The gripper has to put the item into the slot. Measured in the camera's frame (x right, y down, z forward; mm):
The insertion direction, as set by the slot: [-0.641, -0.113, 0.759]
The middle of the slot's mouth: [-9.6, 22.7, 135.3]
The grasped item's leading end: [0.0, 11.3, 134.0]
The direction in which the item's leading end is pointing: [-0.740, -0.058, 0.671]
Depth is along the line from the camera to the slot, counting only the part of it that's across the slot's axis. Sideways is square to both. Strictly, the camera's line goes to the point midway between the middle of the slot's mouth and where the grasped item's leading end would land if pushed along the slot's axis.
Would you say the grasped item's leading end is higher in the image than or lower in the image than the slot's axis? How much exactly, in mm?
13.6 mm higher
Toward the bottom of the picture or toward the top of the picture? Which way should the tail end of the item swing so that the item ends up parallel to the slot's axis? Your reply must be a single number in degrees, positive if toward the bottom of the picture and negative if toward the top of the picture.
+5
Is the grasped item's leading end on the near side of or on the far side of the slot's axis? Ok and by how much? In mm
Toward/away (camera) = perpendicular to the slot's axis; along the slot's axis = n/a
2.2 mm to the far side
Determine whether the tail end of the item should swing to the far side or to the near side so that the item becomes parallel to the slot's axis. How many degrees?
6° to the near side
